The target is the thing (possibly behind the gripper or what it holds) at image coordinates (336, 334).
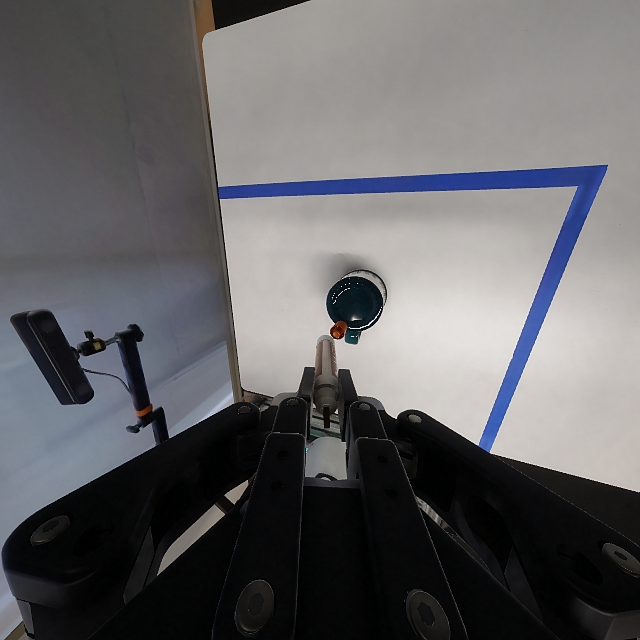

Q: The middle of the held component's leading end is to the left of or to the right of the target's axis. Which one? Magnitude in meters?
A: 0.0015 m left
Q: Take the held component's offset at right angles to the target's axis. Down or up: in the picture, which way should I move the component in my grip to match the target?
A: down
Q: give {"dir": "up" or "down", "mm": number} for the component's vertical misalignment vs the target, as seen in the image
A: {"dir": "up", "mm": 5.0}
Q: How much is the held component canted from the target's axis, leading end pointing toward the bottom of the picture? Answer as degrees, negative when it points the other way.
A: 5.8
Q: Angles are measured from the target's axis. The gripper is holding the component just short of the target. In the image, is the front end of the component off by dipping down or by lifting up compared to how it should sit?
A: down
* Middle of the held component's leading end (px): (325,343)
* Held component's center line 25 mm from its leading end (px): (325,352)
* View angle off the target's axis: 26.1°
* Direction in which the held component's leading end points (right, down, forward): [0.02, -0.22, 0.97]
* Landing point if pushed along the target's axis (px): (334,330)
